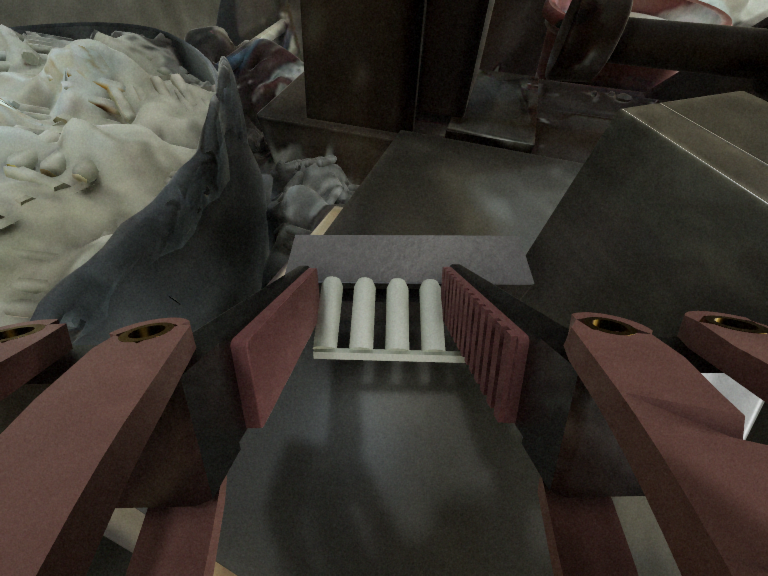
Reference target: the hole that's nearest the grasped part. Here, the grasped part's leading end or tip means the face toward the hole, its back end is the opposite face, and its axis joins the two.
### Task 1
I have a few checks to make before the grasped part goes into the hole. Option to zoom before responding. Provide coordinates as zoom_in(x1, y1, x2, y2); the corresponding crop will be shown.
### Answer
zoom_in(250, 150, 530, 430)
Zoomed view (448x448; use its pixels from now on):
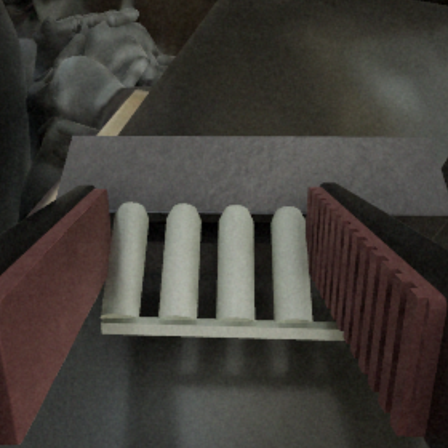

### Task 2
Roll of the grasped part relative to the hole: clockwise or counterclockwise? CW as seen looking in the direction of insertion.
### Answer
Clockwise

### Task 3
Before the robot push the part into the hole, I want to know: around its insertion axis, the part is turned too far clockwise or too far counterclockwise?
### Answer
Too far clockwise

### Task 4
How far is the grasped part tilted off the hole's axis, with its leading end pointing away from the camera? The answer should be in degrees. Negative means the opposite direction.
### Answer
-6

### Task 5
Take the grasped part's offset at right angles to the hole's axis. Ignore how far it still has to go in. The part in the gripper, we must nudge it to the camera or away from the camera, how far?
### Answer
Away from the camera, 14.2 mm.

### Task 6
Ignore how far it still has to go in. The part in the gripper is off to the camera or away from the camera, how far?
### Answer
To the camera, 14.2 mm.

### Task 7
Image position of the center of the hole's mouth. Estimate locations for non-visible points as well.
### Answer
(208, 232)

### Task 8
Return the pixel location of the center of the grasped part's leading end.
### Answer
(210, 209)

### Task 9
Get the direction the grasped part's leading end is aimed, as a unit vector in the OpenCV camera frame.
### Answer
[0.03, -0.90, 0.43]

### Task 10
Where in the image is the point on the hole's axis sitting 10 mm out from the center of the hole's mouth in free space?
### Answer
(207, 264)

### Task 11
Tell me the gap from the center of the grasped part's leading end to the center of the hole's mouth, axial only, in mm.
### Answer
1.6

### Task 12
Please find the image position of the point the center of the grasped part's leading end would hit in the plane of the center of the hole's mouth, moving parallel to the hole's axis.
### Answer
(210, 204)
